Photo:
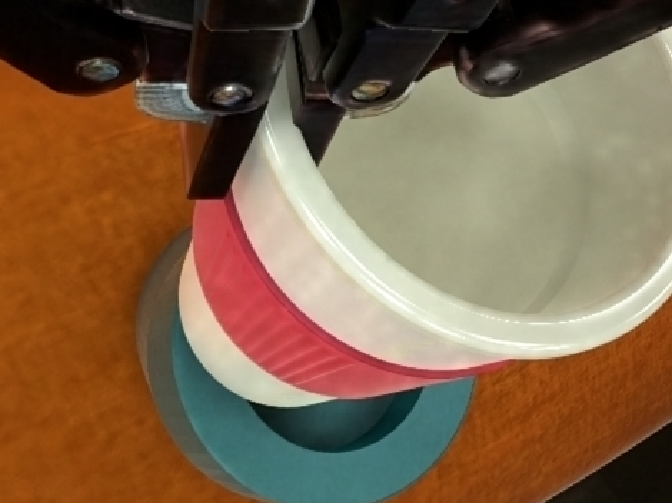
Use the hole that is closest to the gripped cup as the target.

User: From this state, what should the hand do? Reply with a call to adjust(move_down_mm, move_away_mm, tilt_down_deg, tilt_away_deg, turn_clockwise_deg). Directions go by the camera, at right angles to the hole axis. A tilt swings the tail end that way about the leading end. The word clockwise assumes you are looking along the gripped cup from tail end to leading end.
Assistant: adjust(18.4, 15.2, 6, 3, 0)
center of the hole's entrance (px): [335, 343]
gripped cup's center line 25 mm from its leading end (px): [304, 280]
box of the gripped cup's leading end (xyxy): [178, 198, 384, 406]
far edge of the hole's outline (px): [425, 311]
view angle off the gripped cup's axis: 19°
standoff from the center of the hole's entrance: 7 mm
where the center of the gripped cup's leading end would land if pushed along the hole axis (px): [277, 303]
